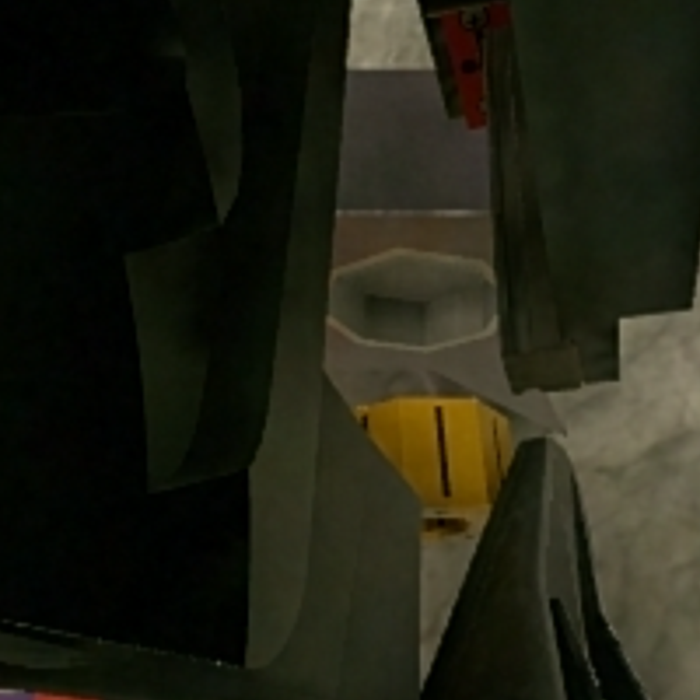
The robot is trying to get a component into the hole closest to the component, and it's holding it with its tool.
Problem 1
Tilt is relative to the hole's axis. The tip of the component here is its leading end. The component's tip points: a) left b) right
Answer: a
